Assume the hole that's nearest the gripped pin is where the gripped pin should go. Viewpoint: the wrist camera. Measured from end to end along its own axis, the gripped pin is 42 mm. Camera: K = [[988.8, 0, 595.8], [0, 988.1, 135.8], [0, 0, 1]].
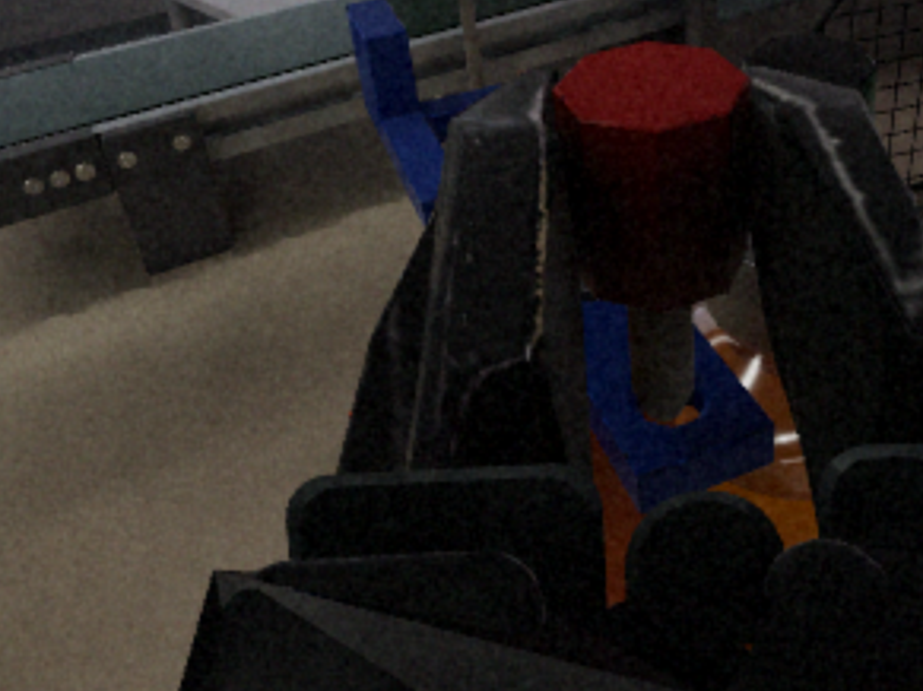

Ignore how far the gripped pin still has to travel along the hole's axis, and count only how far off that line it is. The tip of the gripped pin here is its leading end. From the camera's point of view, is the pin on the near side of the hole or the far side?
The near side.
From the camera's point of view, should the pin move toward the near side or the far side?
Toward the far side.
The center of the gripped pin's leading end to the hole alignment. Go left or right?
Right
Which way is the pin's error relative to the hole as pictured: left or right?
Left
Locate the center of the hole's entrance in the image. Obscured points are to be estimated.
[670, 394]
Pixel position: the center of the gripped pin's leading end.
[663, 409]
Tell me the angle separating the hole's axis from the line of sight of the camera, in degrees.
46°
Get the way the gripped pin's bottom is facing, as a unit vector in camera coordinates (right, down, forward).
[0.06, 0.86, 0.50]
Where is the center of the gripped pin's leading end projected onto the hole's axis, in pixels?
[669, 363]
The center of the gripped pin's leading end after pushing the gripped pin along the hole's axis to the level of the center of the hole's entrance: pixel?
[665, 441]
